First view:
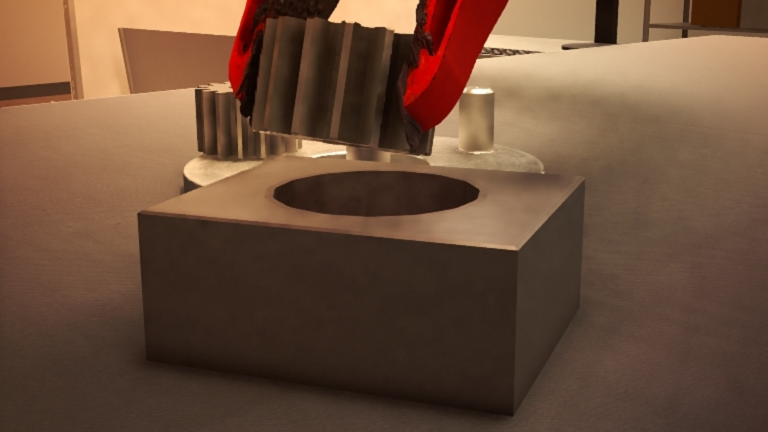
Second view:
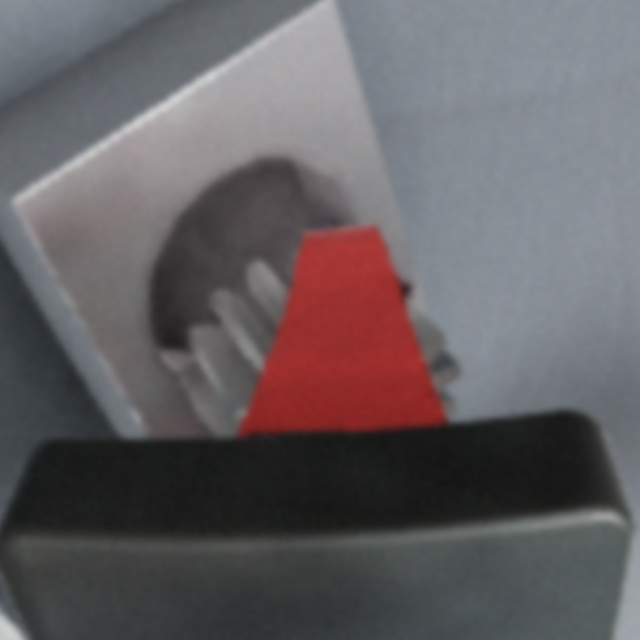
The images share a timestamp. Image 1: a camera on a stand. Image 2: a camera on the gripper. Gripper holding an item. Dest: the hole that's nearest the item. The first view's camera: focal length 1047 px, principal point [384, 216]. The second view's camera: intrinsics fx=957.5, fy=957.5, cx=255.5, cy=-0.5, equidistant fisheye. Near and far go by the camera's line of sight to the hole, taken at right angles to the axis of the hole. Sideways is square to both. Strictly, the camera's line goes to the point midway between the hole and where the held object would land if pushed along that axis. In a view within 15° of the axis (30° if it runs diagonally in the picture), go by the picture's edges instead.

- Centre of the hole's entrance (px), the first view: [376, 191]
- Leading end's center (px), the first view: [340, 143]
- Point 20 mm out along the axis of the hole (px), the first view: [375, 104]
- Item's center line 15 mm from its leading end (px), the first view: [349, 79]
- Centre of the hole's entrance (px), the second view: [258, 275]
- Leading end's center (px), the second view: [290, 346]
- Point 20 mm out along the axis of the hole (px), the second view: [326, 319]
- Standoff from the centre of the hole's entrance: 9.8 mm
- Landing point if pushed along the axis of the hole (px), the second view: [259, 325]
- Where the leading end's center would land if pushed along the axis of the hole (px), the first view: [341, 184]
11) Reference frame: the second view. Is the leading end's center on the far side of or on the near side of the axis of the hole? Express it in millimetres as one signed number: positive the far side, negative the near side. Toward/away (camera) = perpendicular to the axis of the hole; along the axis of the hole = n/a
+7.8
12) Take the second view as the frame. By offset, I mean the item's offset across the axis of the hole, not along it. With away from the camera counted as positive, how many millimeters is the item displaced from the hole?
7.8 mm
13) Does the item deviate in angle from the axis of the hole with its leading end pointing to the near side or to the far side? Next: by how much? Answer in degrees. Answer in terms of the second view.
9.2 degrees to the far side
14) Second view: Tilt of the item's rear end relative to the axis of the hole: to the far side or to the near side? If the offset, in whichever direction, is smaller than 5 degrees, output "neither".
Near side
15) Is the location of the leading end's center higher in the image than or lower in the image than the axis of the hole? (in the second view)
Lower
